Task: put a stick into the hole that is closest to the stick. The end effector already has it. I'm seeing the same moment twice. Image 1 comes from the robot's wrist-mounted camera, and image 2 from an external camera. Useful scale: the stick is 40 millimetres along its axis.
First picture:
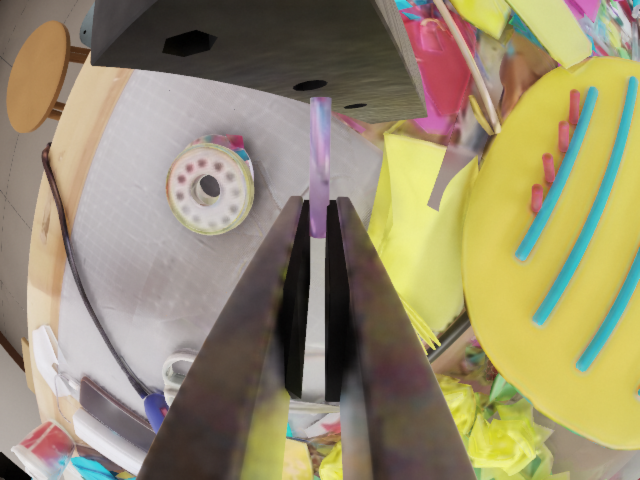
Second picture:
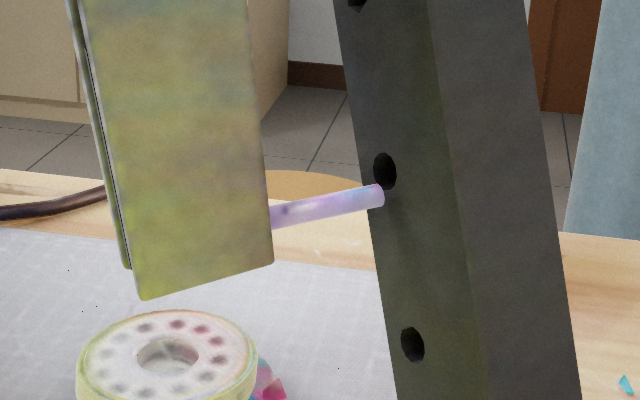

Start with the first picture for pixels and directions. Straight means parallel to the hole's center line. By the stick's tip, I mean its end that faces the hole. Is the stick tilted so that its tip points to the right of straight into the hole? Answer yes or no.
yes
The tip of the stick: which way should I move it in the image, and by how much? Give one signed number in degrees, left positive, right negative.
9°
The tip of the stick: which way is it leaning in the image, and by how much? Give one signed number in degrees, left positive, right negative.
-9°
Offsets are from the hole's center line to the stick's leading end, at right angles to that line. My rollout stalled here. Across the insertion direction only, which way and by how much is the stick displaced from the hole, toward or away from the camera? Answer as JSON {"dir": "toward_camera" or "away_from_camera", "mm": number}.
{"dir": "away_from_camera", "mm": 4.4}
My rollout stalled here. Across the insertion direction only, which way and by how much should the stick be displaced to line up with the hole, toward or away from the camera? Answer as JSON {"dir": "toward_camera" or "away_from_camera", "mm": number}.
{"dir": "toward_camera", "mm": 4.4}
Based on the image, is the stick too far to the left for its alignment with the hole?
No
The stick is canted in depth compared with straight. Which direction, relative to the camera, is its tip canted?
Toward the camera
